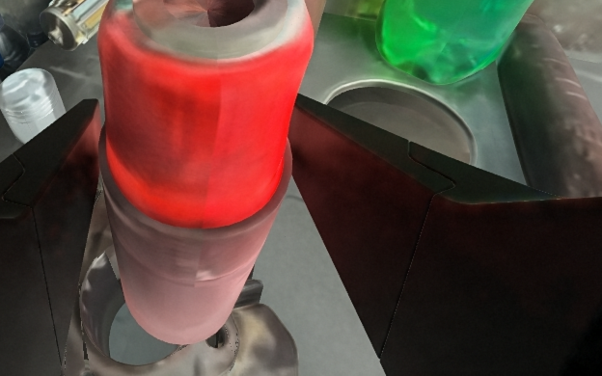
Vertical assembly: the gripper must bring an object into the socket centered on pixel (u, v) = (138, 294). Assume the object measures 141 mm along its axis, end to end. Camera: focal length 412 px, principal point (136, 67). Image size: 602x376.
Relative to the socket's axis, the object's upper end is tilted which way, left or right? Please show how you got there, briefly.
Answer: Leading end at (178, 278)
50 mm back along its center line: (184, 224)
If it were straight, that would be at (171, 222)
The difference has a component of 12.1 px right
At about 3.07 px/mm, that's 12.1 / 3.07 = 3.9 mm
Its upper end leans asin(3.9 / 50) = 4° that way, so its leading end points left
Answer: Right
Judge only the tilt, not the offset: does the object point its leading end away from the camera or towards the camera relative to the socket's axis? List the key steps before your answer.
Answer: Leading end at (178, 278)
50 mm back along its center line: (184, 224)
If it were straight, that would be at (171, 222)
The difference has a component of 5.0 px towards the camera
At about 3.0 px/mm, that's 5.0 / 3.0 = 1.7 mm
Its upper end leans asin(1.7 / 50) = 2° that way, so its leading end points away from the camera
Answer: Away
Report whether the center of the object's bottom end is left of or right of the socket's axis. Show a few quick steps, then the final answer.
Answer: Leading end at (178, 278), socket at (138, 294)
Gap along the axis ≈ 4.2 mm
Pushed straight in, it lands at (178, 281)
Its miss has a component of 42.6 px right
Scale that way ≈ 2.42 px/mm
Offset = 42.6 / 2.42 = 17.6 mm
Answer: Right
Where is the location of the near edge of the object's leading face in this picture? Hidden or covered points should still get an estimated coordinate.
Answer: (195, 343)
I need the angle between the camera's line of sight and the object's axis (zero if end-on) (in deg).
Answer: 18 degrees
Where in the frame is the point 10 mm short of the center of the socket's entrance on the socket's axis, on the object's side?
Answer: (135, 286)
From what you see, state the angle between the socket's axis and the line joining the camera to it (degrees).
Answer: 18 degrees
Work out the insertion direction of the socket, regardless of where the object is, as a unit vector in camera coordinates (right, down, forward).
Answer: [0.12, 0.71, 0.69]
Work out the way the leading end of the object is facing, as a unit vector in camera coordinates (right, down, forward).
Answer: [0.03, 0.71, 0.71]
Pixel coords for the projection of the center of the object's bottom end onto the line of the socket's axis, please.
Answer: (136, 291)
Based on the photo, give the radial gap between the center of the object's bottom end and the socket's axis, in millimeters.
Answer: 17.6 mm
